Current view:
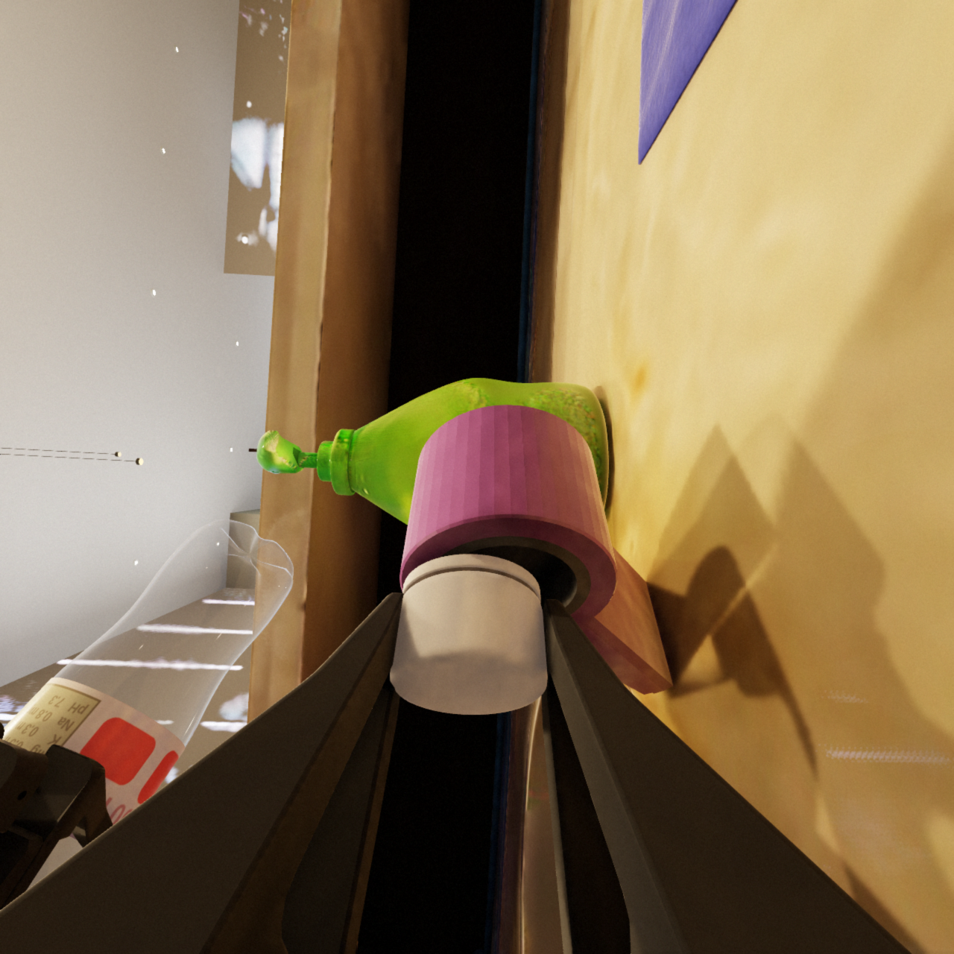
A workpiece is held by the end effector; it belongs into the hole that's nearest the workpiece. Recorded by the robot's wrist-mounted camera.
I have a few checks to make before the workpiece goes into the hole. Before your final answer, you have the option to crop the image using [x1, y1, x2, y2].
[280, 410, 640, 770]
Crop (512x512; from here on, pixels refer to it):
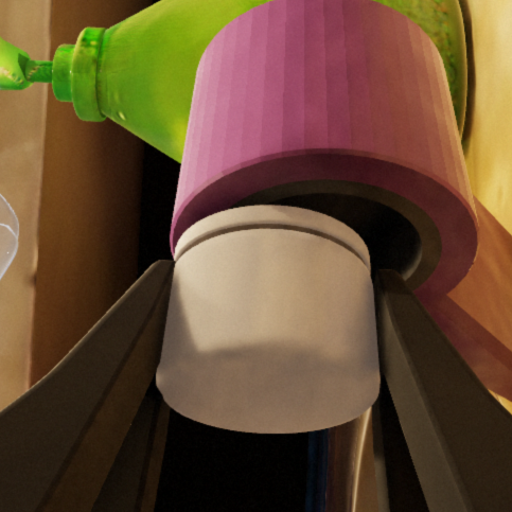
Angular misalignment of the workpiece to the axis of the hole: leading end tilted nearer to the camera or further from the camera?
nearer
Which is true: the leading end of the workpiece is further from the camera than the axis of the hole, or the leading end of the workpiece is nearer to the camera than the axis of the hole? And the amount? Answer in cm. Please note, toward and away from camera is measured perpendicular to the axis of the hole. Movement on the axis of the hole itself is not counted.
0.20 cm nearer
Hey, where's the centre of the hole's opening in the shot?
[323, 254]
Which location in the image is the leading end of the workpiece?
[272, 259]
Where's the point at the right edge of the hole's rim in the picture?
[421, 255]
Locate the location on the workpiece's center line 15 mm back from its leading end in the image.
[269, 352]
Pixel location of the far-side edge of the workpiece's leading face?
[274, 305]
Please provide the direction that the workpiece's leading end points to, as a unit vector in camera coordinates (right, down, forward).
[0.02, -0.72, 0.69]
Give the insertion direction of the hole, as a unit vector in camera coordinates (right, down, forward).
[0.02, -0.69, 0.73]
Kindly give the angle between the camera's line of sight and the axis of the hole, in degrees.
56.1
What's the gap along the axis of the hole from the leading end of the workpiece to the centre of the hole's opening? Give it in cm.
0.24 cm
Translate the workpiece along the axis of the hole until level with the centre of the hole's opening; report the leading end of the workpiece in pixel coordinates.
[272, 247]
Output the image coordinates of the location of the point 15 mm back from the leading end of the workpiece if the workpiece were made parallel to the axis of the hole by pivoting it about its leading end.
[268, 349]
